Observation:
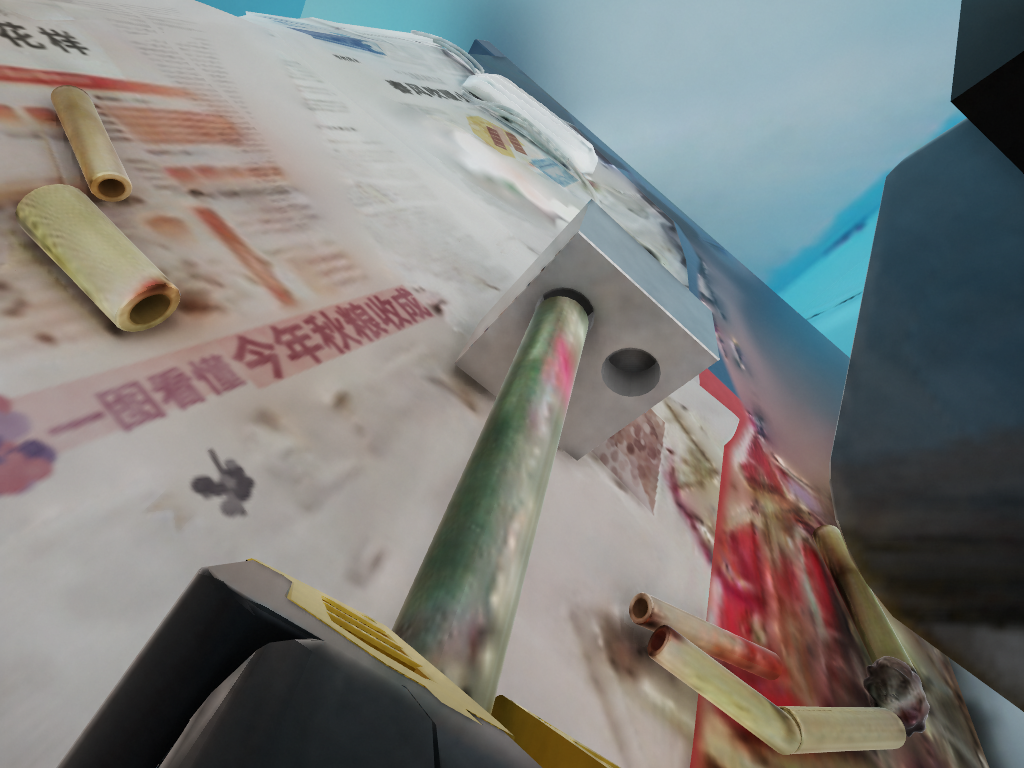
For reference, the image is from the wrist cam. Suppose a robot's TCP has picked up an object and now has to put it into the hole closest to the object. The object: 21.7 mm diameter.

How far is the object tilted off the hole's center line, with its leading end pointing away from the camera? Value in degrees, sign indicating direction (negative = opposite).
1
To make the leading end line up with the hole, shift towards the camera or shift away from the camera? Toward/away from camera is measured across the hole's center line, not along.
towards
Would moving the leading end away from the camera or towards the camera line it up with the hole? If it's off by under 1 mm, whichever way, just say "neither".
towards
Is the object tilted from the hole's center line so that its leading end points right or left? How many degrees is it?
0°
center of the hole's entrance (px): (564, 315)
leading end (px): (560, 321)
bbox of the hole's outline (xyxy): [534, 287, 594, 341]
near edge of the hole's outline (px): (572, 288)
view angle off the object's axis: 28°
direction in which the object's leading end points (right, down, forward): [0.23, -0.54, 0.81]
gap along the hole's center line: 1.8 mm
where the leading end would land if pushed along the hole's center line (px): (561, 319)
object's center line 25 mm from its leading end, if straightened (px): (549, 353)
